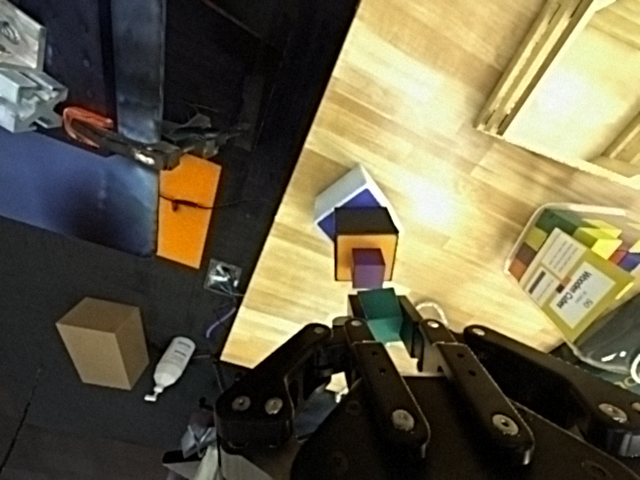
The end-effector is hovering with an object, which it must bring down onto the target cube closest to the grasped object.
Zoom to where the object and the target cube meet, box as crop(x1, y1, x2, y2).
crop(320, 250, 430, 360)
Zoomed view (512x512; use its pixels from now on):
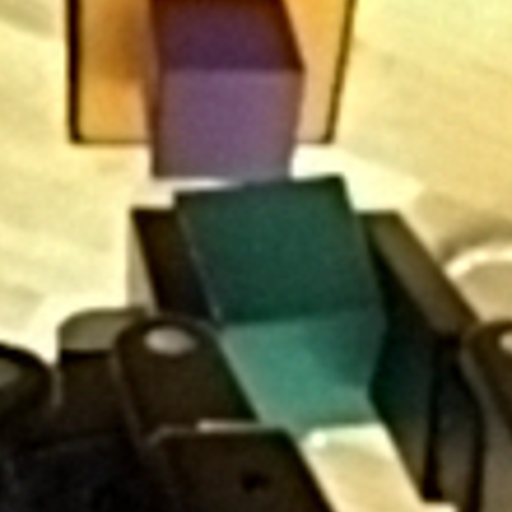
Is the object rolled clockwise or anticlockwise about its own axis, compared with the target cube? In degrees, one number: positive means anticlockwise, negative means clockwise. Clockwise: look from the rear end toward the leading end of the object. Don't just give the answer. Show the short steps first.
Across its leading end, its midline runs from (178, 244) to (346, 227)
Matched to the target cube, that would run from (177, 234) to (345, 237)
So it's rolled about 10° anticlockwise
Answer: 10
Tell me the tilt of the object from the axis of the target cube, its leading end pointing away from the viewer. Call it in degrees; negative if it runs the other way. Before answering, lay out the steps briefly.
Leading end at (261, 235)
20 mm back along its center line: (283, 348)
If it were straight, that would be at (284, 343)
The difference has a component of 5.1 px away from the viewer
At about 4.87 px/mm, that's 5.1 / 4.87 = 1.0 mm
Its rear end leans asin(1.0 / 20) = 3° that way, so its leading end points toward the viewer
Answer: -3
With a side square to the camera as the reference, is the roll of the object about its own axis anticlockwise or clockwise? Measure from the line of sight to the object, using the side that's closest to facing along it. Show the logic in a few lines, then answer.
Across its leading end, its midline runs from (178, 244) to (346, 227)
Square to the camera, that would run from (178, 247) to (346, 223)
So it's rolled about 4° clockwise
Answer: Clockwise
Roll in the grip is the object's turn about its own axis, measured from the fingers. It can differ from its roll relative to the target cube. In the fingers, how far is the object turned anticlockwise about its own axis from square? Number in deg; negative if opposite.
10
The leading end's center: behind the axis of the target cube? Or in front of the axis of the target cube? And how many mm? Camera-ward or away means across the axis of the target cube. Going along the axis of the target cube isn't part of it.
1.8 mm in front
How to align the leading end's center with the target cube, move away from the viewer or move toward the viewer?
Away
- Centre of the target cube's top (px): (227, 129)
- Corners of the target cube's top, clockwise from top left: (158, 70), (311, 72), (292, 185), (149, 183)
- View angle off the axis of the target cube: 41°
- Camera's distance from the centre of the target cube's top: 20.5 cm
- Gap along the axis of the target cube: 26.9 mm
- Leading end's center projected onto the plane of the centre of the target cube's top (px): (236, 119)
